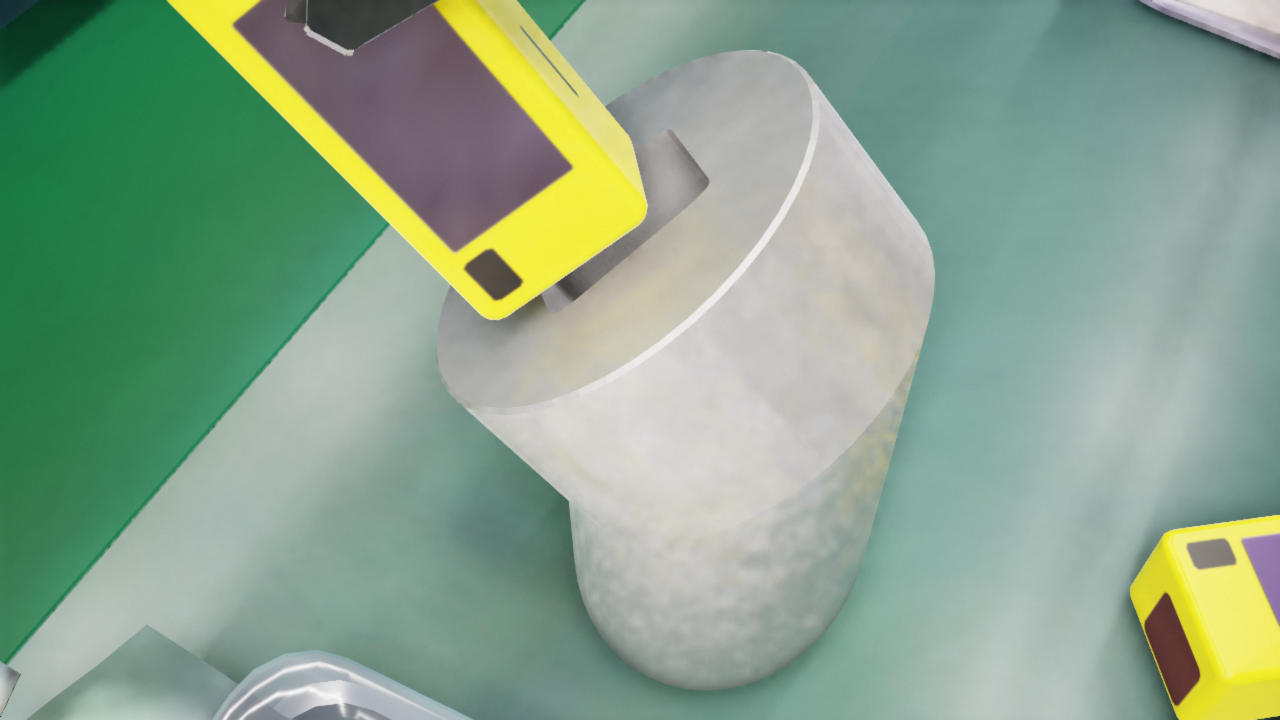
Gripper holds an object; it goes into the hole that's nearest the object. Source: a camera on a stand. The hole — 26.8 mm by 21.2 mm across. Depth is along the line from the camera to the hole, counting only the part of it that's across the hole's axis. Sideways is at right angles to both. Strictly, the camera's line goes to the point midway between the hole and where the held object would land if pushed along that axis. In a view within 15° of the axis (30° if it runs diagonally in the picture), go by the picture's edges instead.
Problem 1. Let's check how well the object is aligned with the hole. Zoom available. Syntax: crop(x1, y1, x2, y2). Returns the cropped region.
crop(370, 10, 890, 530)
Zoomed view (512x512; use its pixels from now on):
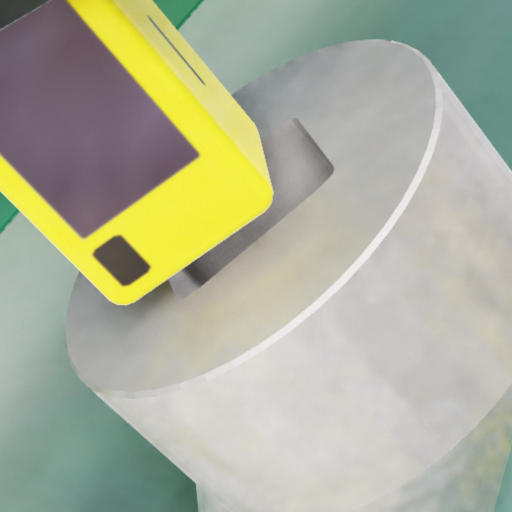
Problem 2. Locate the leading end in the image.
[194, 222]
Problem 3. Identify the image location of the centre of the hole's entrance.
[238, 206]
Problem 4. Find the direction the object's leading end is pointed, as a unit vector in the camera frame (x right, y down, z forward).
[0.58, 0.63, 0.52]
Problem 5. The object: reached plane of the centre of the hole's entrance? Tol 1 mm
no
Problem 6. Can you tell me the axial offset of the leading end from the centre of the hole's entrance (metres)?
0.0041 m
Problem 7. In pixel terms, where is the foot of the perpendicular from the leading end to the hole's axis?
[220, 185]
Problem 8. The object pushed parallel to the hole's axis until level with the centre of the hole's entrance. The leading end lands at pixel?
[213, 242]
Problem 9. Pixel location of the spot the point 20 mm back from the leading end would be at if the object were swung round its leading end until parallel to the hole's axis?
[94, 117]
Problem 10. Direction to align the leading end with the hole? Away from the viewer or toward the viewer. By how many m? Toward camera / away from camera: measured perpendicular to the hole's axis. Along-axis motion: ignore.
away, 0.0028 m
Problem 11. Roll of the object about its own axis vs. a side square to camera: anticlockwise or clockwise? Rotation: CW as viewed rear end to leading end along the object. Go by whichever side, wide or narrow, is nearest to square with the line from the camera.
clockwise
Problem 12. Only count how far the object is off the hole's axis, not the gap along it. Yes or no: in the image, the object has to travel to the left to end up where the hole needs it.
No
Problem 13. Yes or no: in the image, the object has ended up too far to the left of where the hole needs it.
Yes
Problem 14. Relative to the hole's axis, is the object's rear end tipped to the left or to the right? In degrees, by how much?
right, 1°
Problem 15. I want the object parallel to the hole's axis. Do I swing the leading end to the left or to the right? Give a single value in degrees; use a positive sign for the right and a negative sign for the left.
1
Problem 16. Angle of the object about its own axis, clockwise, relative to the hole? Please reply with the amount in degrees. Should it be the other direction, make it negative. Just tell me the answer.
9
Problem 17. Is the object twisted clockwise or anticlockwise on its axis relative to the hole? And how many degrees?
clockwise, 9°
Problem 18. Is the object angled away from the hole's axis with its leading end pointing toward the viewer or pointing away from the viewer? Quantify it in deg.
toward, 1°
